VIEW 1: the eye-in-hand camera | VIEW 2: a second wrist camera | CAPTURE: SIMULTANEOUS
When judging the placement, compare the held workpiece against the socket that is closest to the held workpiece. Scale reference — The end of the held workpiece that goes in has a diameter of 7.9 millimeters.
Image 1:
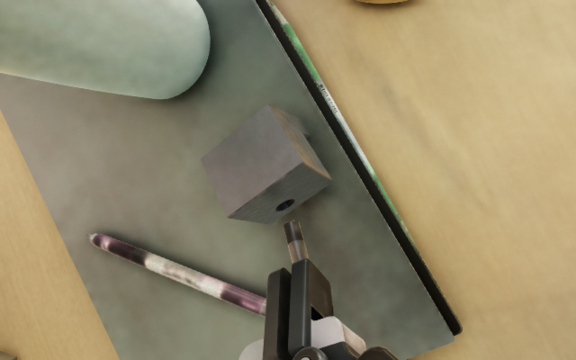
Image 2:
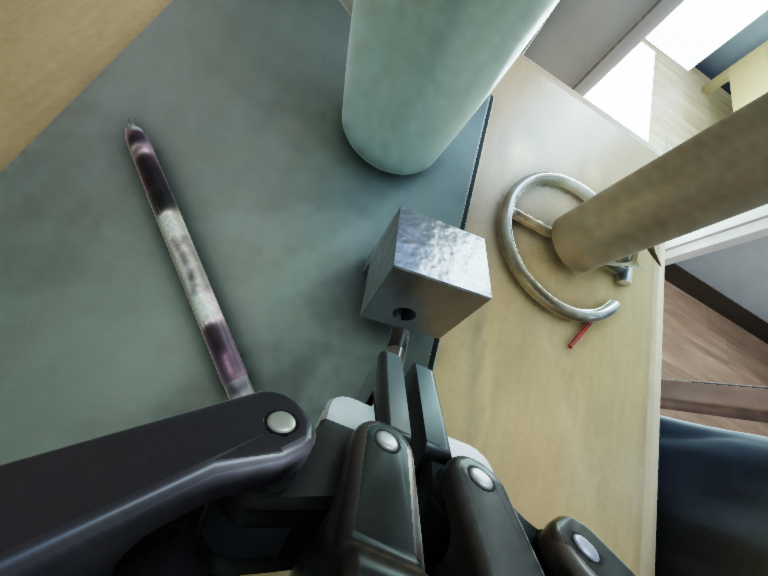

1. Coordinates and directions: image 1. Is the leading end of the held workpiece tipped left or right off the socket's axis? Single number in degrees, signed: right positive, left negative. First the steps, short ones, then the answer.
Leading end at (290, 223)
10 mm back along its center line: (295, 242)
If it were straight, that would be at (300, 241)
The difference has a component of 4.7 px left
At about 2.16 px/mm, that's 4.7 / 2.16 = 2.2 mm
Its back end leans asin(2.2 / 10) = 13° that way, so its leading end points right
So: 13
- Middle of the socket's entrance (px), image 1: (285, 205)
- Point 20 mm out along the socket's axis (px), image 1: (304, 240)
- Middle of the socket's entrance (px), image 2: (404, 314)
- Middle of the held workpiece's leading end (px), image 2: (400, 331)
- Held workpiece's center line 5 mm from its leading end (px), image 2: (398, 340)
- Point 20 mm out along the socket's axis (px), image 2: (400, 357)
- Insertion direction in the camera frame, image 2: [0.11, -0.80, 0.59]
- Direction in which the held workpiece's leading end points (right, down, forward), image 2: [0.21, -0.64, 0.74]
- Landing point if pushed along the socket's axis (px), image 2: (402, 312)
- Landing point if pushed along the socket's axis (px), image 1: (281, 206)
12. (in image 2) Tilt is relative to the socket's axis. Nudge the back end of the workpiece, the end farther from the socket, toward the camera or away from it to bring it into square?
Away from it
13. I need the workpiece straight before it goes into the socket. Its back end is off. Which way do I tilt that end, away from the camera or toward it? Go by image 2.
Away from the camera.
